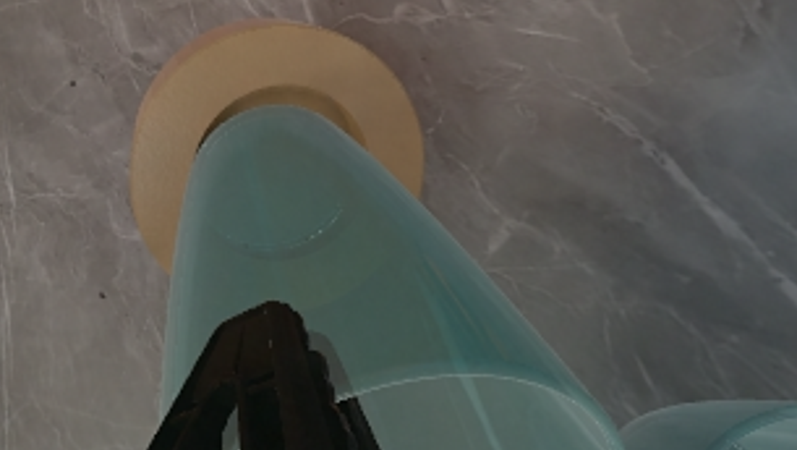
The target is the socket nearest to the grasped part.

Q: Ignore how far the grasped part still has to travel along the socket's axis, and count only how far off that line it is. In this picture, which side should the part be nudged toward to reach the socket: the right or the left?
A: It should be nudged toward the right.
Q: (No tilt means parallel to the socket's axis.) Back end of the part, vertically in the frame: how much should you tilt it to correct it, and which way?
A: 12°, up
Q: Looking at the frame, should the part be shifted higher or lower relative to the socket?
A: Lower
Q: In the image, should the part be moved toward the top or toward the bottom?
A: Bottom
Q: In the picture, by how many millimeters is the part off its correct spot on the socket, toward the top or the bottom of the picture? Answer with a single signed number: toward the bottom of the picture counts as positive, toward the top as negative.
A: -1.7 mm
